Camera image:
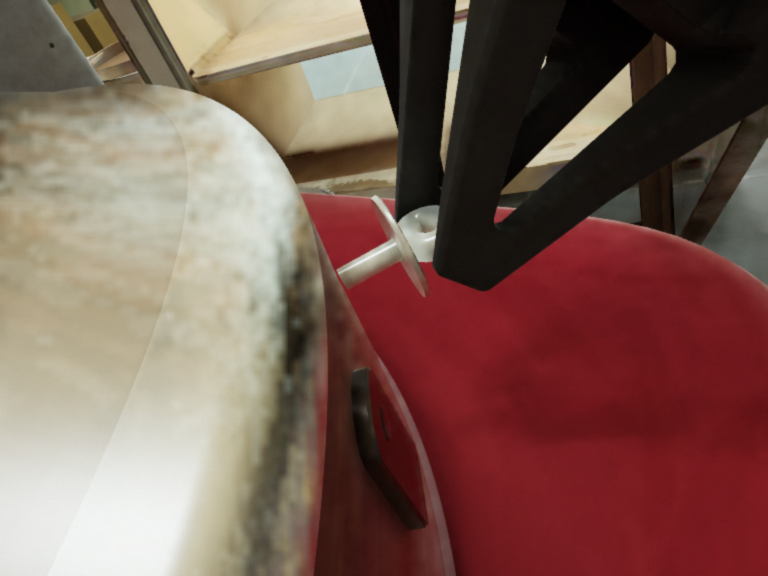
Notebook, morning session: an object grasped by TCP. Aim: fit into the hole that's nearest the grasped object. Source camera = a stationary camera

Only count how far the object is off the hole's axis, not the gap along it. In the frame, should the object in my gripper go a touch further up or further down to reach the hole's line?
down
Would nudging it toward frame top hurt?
Yes
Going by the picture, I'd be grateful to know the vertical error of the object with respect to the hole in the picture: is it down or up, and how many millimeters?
Up, 3.5 mm
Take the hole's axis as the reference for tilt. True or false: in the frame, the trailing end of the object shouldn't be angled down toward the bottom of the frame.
False
